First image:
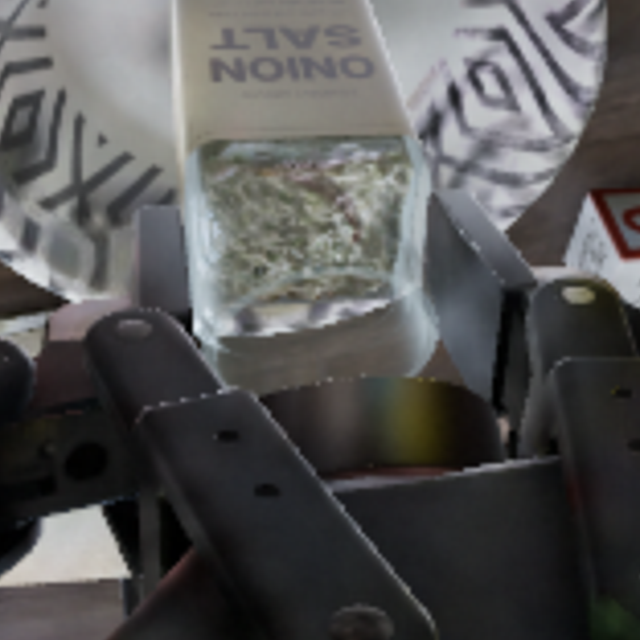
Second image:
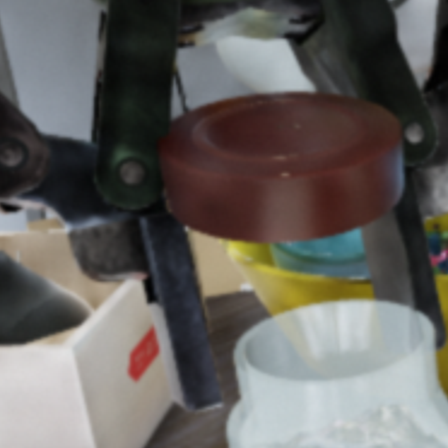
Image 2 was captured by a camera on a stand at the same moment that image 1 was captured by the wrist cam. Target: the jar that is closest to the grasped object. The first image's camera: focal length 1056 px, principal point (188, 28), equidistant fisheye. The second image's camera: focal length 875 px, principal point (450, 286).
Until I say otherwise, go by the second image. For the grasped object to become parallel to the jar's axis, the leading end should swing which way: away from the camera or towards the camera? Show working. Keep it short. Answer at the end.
If it were straight, the grasped object would be seen about 76° from end-on
It's seen about 66° from end-on
Its tail end leans 76 - 66 = 10° towards the camera, so its leading end points away from the camera
=> Towards
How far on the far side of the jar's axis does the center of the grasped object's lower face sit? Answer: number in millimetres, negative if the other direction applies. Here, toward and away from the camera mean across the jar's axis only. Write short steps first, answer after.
The second image: leading end at (287, 190), jar at (335, 338)
The first image: leading end at (339, 452), jar at (322, 348)
Let g be the gap along the axis, d the offset away from the second image's camera, and s the offset to the right in the second image
s ≈ -5.4 mm
In the second image it looks 29.2 mm out along the axis: 0.91 g + 0.41 d + 0.01 s = 29.2
In the first image it looks 14.6 mm out along the axis: 0.78 g - 0.56 d + 0.3 s = 14.6
Solving: g = 27.8 mm, d = 9.7 mm
=> +9.7
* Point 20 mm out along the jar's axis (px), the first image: (340, 448)
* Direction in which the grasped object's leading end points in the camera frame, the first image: [-0.04, -0.67, 0.74]
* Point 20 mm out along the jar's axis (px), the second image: (323, 240)
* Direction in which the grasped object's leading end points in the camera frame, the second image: [-0.01, 0.86, 0.51]
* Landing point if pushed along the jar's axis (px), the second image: (305, 323)
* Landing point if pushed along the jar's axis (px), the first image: (313, 305)
